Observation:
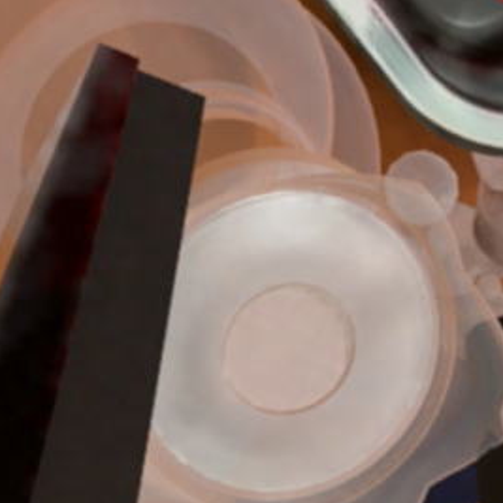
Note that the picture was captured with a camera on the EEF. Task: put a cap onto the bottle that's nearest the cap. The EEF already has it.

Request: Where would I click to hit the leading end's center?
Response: (267, 301)
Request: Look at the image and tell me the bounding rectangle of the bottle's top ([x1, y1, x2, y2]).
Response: [92, 106, 334, 349]
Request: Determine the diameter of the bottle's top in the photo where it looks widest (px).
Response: 255
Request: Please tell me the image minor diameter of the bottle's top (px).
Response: 234
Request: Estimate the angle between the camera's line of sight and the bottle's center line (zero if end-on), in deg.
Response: 19
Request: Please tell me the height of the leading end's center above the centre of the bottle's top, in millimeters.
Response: 29
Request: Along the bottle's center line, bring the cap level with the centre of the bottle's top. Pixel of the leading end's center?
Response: (219, 240)
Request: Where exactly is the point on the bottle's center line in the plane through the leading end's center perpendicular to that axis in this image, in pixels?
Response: (265, 285)
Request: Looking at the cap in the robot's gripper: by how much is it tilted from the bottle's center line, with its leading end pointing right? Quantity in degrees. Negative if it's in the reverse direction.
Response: 5
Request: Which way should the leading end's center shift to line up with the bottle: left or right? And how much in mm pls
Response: 0 mm
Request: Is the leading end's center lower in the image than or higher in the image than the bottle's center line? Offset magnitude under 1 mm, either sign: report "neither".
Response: lower
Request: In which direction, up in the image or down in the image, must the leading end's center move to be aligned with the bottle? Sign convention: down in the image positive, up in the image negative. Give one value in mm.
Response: -2
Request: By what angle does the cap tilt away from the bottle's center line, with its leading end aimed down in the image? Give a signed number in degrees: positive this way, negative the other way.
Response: -3
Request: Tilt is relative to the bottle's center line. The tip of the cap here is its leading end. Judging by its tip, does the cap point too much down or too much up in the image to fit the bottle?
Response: up
